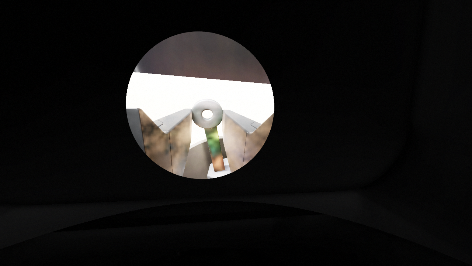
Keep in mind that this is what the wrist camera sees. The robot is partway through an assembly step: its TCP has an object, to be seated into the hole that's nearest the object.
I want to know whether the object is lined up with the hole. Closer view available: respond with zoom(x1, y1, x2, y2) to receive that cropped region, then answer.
zoom(170, 120, 270, 220)
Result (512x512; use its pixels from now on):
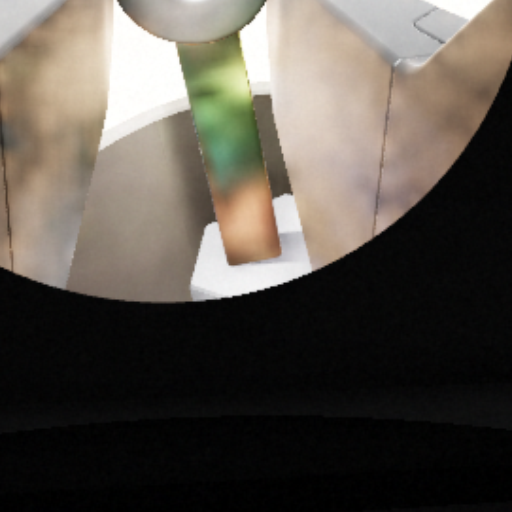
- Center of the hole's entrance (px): (278, 247)
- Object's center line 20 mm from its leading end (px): (230, 146)
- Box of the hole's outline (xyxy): [231, 230, 325, 265]
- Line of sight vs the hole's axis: 54 degrees
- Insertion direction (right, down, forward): [0.12, 0.89, 0.45]
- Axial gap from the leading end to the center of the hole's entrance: 0.5 mm
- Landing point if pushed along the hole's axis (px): (256, 263)
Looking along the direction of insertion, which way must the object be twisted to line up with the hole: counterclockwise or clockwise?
clockwise
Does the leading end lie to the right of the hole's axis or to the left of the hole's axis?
Left
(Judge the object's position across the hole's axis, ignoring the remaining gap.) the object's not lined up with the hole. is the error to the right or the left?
to the left
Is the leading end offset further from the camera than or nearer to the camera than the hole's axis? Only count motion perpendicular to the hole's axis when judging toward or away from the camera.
Nearer
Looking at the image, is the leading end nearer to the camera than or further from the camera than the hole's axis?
Nearer
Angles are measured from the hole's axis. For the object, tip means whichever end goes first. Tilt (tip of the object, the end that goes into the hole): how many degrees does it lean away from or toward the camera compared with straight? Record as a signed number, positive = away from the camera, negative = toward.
3°
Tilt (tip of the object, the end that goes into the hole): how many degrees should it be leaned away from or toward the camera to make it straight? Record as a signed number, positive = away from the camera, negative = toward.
-3°
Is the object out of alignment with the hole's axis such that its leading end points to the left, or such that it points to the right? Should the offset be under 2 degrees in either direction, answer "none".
none
